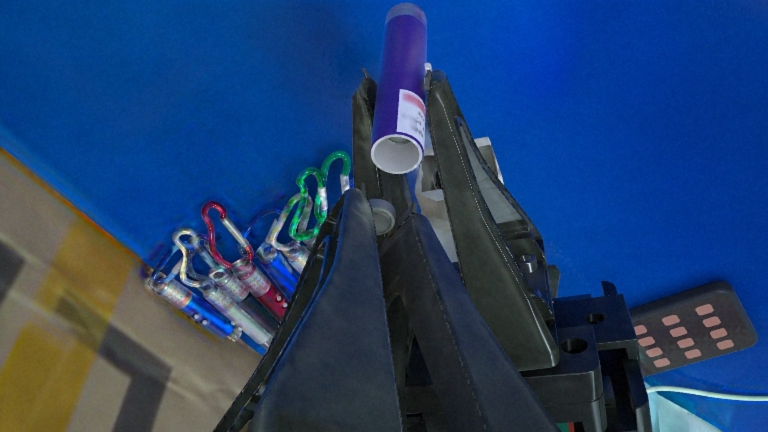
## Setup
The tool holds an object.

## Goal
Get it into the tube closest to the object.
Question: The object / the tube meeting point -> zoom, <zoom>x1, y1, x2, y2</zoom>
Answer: <zoom>310, 130, 450, 270</zoom>
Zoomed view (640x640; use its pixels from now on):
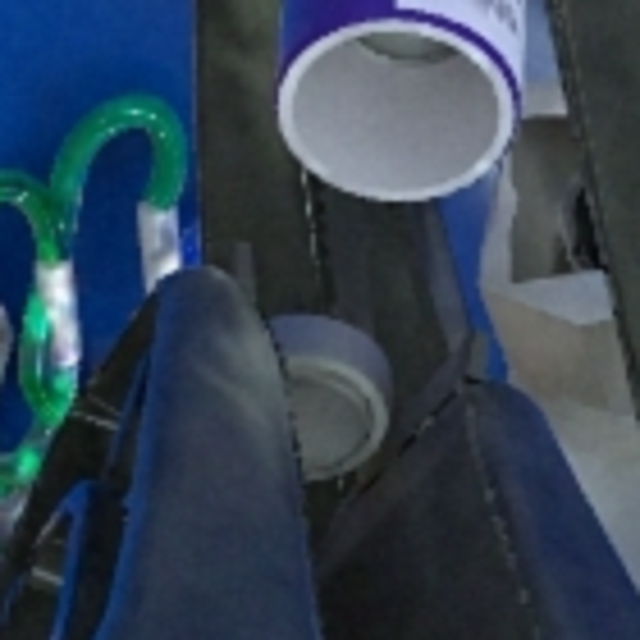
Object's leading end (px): (301, 377)
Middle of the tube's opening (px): (396, 111)
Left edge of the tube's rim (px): (291, 104)
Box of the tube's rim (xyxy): [292, 29, 500, 190]
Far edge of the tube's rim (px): (390, 190)
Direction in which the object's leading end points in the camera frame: [-0.01, -0.68, 0.74]
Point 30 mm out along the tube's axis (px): (374, 543)
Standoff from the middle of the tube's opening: 16.7 mm
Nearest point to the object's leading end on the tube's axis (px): (384, 337)
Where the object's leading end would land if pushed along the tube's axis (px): (318, 152)

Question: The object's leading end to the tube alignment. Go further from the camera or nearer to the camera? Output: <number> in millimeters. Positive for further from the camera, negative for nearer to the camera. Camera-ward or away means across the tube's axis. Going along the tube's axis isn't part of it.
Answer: -3.1

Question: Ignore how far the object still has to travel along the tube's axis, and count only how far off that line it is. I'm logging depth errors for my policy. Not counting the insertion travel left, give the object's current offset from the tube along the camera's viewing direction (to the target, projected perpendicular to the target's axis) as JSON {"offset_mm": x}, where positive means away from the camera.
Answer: {"offset_mm": 3.1}

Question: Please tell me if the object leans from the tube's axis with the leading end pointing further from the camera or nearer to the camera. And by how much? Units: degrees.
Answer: 2.8° further

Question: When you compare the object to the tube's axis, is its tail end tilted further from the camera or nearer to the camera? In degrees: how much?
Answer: 2.8° nearer
